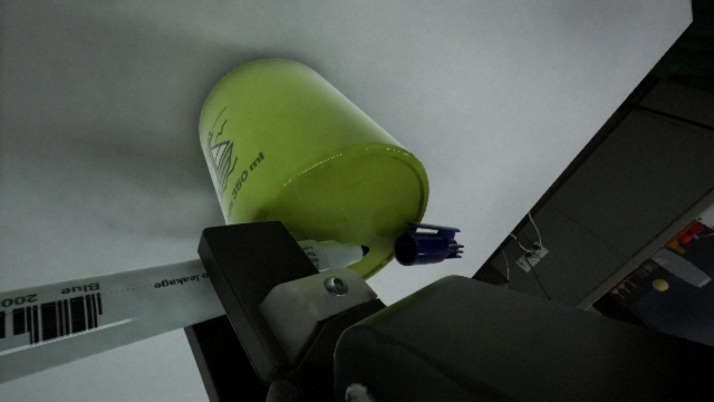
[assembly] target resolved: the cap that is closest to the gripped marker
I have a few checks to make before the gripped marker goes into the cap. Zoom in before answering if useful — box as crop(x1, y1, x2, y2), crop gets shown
crop(290, 190, 430, 330)
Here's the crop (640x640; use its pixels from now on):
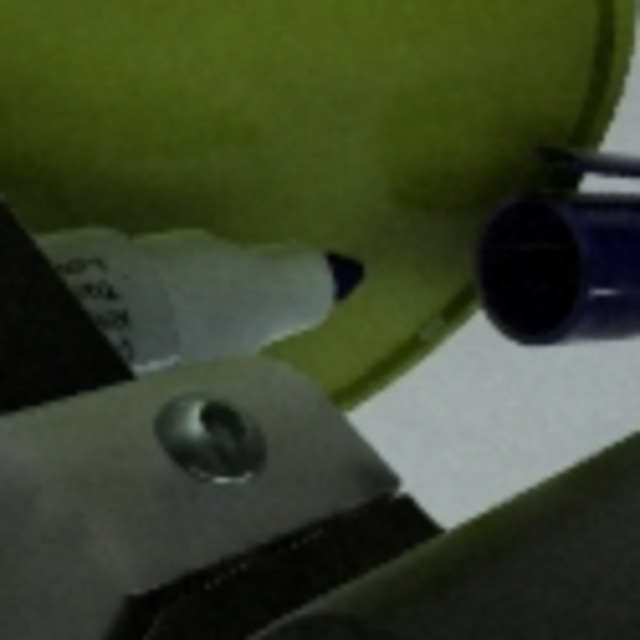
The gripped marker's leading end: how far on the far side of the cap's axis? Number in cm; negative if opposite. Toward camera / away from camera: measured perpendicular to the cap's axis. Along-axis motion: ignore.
0.0
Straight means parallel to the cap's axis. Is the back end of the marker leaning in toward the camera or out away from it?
toward
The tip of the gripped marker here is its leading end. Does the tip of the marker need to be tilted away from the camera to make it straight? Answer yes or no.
no
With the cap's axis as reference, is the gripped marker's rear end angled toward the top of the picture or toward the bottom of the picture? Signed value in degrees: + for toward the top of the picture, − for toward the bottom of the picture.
-8
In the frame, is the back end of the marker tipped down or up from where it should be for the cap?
down
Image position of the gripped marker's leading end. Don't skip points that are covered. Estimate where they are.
[359, 270]
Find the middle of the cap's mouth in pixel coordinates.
[528, 267]
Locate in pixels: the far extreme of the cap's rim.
[478, 268]
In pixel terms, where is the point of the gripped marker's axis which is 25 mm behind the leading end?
[143, 321]
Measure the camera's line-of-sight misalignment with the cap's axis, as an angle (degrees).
40 deg
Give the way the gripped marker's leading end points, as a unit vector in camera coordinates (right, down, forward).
[0.67, -0.03, 0.74]
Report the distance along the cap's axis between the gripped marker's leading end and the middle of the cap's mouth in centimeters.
2.3 cm
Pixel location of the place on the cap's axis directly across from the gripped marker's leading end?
[357, 271]
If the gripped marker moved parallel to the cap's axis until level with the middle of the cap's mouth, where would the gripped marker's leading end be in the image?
[530, 267]
